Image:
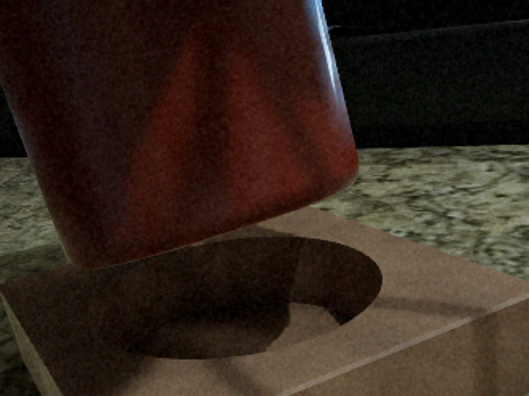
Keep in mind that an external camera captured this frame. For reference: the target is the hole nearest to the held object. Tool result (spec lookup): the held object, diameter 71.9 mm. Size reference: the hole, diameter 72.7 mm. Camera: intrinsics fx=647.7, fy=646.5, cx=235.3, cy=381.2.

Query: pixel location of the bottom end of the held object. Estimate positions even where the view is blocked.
[216, 228]
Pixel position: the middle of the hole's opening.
[232, 286]
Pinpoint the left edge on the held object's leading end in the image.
[83, 270]
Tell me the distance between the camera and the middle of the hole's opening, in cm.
16.3 cm
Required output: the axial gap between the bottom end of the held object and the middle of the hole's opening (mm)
14.4
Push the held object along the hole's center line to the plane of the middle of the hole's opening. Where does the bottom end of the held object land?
[225, 283]
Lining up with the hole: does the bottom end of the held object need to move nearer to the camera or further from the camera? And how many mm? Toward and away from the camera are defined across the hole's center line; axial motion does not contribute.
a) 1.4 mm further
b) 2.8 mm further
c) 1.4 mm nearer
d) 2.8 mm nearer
d
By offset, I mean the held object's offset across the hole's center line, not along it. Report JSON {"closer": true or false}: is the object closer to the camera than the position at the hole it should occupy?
{"closer": false}
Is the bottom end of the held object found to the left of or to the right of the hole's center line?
left
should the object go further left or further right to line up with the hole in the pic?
further right
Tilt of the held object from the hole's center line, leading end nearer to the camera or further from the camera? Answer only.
nearer
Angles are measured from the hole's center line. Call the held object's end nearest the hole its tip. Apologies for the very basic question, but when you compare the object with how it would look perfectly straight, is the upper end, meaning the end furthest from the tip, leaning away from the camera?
Yes
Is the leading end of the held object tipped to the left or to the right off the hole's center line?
right
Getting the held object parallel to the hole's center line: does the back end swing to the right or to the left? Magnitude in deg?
9° right
